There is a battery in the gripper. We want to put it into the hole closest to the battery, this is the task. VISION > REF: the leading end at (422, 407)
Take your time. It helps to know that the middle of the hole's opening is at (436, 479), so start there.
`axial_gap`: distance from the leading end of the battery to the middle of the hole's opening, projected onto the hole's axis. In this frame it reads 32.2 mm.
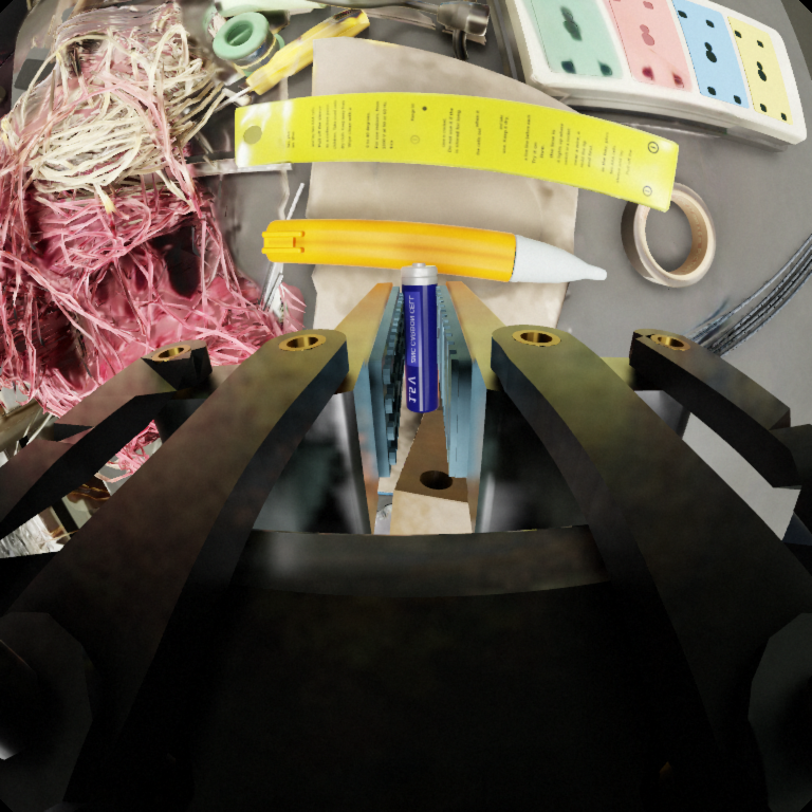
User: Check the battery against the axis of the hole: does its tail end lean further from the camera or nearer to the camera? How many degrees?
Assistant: 1° nearer
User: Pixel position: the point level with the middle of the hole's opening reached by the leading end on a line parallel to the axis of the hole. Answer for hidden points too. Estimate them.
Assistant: (412, 490)
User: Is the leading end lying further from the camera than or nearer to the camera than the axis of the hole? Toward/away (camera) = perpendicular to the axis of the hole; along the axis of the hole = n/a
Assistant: Nearer
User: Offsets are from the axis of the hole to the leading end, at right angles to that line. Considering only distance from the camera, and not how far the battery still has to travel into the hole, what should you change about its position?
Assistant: Move it farther from the camera
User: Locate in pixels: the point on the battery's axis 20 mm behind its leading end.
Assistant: (421, 345)
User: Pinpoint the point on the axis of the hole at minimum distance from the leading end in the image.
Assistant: (447, 400)
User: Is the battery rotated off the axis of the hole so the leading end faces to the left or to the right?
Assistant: Right
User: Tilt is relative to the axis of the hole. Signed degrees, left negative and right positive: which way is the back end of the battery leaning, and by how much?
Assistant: -7°
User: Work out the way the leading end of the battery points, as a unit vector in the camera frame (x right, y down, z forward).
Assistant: [0.04, 0.92, 0.40]
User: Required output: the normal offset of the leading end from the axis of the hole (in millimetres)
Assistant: 11.6
